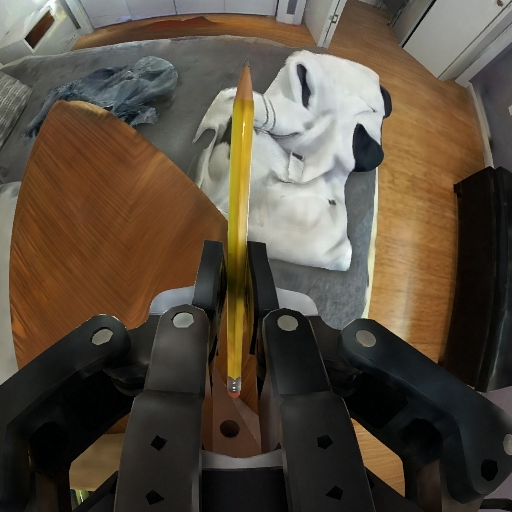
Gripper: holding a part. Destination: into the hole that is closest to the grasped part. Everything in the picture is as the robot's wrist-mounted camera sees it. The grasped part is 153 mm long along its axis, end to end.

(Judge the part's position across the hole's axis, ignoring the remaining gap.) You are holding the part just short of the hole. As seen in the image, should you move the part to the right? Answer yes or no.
No

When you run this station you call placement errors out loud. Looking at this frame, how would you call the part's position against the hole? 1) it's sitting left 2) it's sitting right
2

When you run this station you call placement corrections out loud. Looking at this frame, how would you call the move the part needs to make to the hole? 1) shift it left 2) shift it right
1

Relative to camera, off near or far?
Far
